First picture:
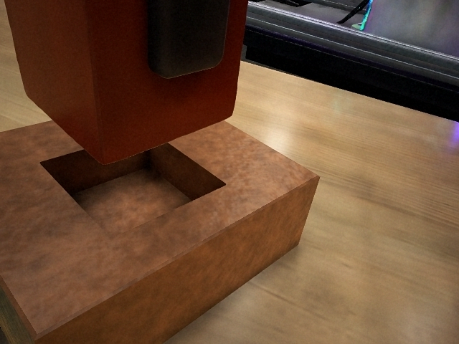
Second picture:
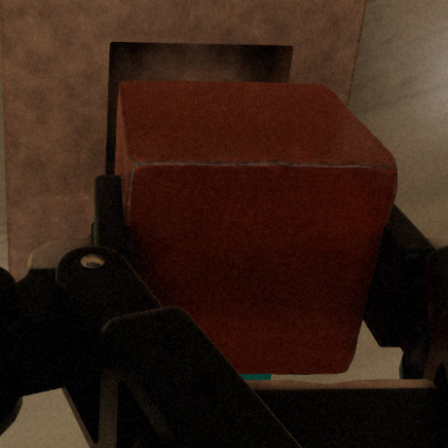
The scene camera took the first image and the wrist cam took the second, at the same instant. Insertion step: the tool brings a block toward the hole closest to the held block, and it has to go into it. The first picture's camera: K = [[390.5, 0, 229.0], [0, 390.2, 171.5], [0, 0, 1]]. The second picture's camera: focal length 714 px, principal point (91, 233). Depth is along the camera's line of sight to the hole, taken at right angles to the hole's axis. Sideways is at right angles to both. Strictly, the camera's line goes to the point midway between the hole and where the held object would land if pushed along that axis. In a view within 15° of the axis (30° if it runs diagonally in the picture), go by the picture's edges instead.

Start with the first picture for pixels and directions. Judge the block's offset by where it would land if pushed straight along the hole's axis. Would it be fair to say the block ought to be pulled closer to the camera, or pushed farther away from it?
pushed
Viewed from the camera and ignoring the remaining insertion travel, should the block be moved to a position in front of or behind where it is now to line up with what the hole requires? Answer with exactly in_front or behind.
behind
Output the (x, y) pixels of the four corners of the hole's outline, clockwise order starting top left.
(38, 162), (150, 129), (227, 184), (111, 239)
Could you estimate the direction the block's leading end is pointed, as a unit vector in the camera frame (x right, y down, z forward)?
[-0.11, 0.79, 0.60]
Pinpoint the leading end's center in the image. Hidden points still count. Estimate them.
(130, 106)
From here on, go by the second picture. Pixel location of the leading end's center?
(211, 174)
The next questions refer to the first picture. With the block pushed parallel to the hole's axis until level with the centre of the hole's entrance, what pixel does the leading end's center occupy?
(131, 177)
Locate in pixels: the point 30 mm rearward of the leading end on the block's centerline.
(126, 16)
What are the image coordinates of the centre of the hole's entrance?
(134, 173)
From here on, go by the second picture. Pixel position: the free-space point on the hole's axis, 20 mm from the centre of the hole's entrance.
(202, 153)
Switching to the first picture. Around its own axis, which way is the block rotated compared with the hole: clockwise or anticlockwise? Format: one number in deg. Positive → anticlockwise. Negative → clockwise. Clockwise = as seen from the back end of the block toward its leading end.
0.0
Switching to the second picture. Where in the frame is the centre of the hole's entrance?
(194, 131)
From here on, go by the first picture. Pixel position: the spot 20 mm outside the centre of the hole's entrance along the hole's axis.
(134, 128)
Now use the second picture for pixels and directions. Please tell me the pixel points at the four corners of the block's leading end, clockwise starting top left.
(117, 78), (325, 82), (293, 257), (110, 255)
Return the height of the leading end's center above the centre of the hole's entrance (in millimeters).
29 mm
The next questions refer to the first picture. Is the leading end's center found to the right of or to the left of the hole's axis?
Left
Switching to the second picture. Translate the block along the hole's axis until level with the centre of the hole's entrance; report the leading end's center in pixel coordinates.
(197, 139)
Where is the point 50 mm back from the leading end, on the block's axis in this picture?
(250, 279)
